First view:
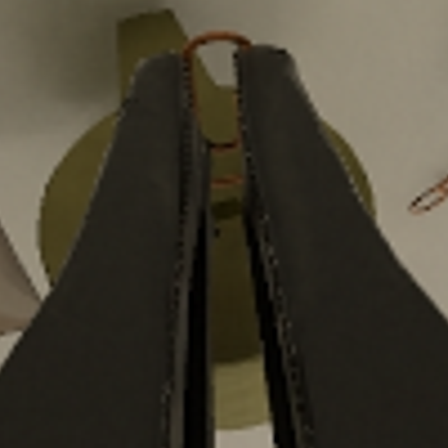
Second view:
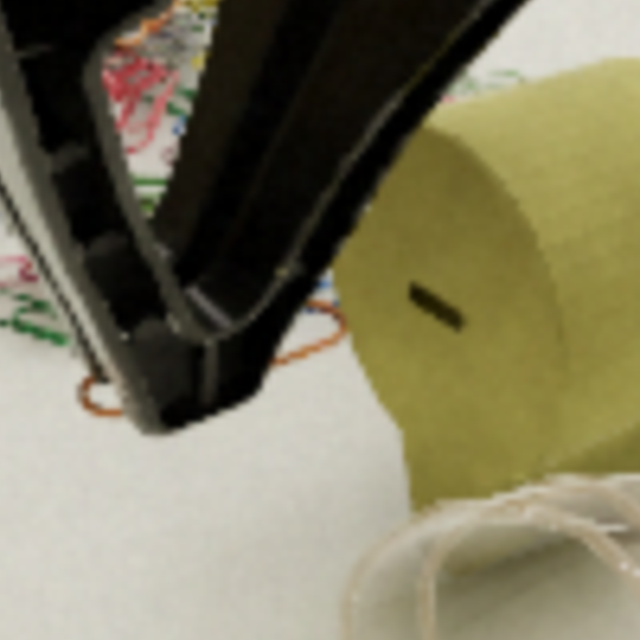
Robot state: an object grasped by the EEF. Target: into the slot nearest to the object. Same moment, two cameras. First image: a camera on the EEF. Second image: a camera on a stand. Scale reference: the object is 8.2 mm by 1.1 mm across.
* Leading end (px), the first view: (225, 183)
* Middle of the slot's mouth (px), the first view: (205, 215)
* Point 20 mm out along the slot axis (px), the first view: (192, 137)
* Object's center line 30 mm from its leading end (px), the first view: (210, 41)
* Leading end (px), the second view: (340, 312)
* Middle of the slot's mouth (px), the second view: (436, 307)
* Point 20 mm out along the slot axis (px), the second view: (285, 367)
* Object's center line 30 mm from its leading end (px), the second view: (96, 404)
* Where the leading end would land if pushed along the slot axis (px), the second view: (422, 281)
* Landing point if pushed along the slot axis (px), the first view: (229, 223)

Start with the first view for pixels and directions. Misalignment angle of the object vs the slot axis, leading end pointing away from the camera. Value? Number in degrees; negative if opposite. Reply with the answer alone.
+2

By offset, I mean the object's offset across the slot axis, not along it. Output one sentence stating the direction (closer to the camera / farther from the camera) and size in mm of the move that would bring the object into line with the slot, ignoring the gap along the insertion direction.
Move it 1.7 mm farther from the camera.

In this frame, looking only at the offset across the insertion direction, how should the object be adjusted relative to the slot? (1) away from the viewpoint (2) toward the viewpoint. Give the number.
1

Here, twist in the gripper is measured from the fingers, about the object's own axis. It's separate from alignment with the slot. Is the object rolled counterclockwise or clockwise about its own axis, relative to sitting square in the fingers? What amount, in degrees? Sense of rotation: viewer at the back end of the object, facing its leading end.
Counterclockwise, 1 degree

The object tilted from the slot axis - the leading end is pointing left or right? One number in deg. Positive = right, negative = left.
0
